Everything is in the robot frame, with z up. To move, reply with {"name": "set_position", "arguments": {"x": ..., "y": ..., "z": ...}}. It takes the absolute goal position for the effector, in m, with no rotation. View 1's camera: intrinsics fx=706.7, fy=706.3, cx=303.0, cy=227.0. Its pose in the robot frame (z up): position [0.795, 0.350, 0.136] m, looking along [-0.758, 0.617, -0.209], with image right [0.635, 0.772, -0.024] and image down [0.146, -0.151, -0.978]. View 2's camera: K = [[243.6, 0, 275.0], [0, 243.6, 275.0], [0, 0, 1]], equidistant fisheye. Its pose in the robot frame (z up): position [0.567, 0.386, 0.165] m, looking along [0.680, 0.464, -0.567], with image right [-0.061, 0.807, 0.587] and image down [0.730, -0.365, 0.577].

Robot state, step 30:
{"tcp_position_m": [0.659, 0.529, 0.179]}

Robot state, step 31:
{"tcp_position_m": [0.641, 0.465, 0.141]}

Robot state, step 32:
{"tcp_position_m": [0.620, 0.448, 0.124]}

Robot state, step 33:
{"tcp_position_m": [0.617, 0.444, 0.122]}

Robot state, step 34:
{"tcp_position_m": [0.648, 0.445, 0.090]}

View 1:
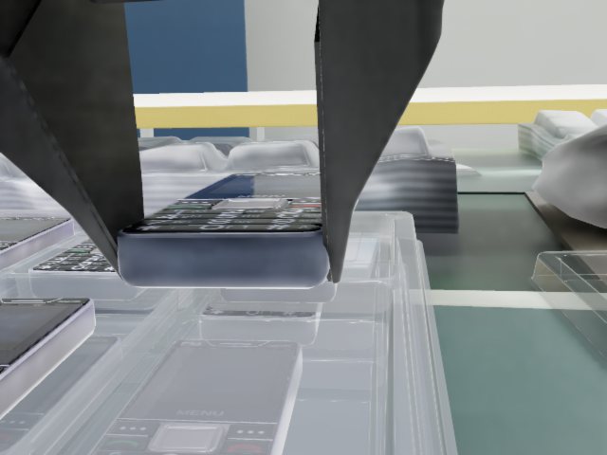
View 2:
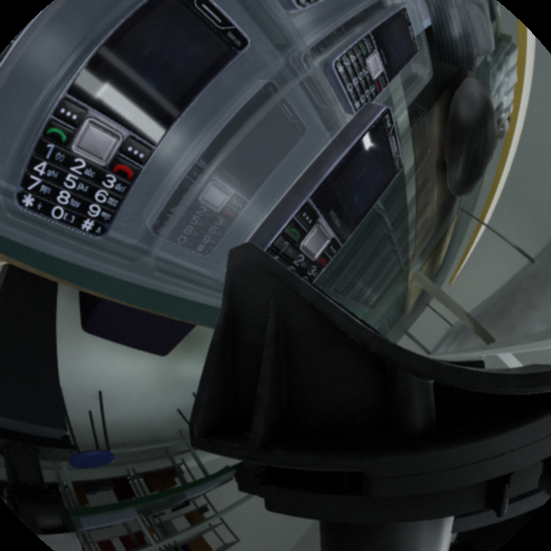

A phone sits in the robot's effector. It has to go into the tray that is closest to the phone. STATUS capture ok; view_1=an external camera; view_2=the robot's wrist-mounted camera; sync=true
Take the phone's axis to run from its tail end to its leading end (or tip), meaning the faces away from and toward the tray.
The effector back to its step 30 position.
{"name": "set_position", "arguments": {"x": 0.659, "y": 0.529, "z": 0.179}}
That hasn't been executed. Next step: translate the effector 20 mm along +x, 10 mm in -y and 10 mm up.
{"name": "set_position", "arguments": {"x": 0.668, "y": 0.435, "z": 0.100}}
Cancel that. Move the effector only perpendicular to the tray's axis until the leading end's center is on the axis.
{"name": "set_position", "arguments": {"x": 0.656, "y": 0.435, "z": 0.090}}
